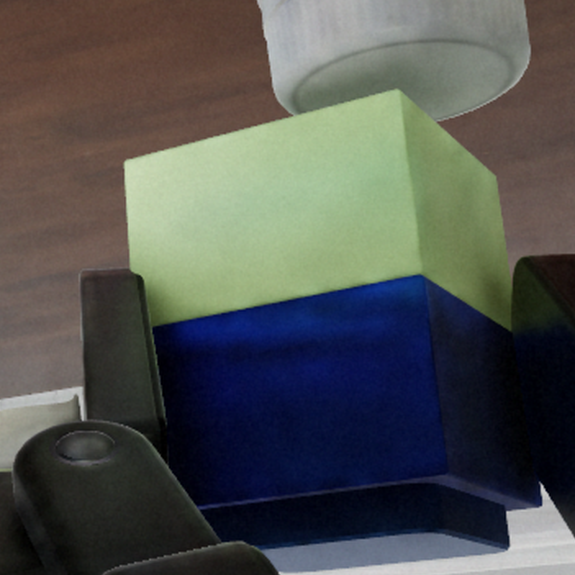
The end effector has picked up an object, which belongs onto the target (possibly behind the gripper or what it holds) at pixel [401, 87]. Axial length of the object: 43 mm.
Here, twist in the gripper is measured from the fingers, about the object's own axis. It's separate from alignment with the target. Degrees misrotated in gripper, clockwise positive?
-32°
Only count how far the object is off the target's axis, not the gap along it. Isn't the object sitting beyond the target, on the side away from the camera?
Yes
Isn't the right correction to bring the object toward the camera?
Yes
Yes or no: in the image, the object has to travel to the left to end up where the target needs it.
No
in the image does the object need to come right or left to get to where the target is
right
